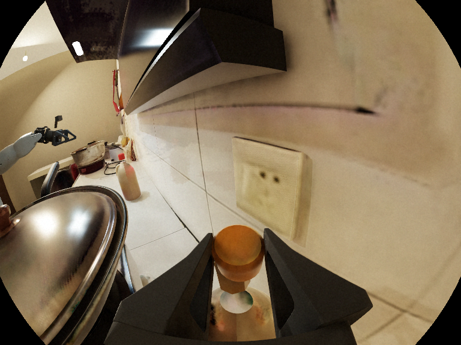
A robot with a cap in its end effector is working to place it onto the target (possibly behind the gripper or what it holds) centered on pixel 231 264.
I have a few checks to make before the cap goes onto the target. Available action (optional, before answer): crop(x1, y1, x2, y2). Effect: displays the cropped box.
crop(200, 210, 300, 310)
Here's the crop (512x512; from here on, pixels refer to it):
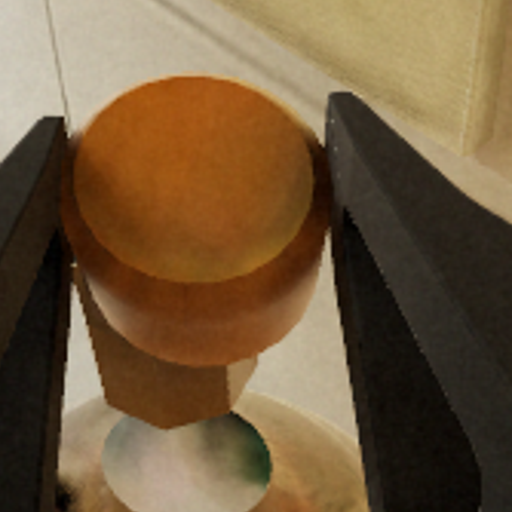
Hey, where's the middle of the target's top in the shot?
(162, 276)
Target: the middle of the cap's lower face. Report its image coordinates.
(202, 259)
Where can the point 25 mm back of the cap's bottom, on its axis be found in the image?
(206, 186)
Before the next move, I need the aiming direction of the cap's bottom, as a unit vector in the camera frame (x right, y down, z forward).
[0.02, 0.77, 0.64]
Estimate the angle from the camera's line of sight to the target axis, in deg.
38°
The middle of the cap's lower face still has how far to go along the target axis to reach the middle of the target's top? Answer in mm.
7 mm
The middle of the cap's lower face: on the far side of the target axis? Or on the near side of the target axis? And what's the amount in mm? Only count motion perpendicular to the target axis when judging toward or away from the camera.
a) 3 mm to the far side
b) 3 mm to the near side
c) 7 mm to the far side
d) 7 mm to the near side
b
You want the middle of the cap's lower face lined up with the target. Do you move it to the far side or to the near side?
far side
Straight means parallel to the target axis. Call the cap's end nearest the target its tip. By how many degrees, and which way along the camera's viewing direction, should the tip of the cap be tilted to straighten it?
18° toward the camera
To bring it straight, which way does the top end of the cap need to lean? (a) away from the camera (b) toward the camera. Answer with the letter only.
a
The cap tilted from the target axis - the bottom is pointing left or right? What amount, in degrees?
left, 2°
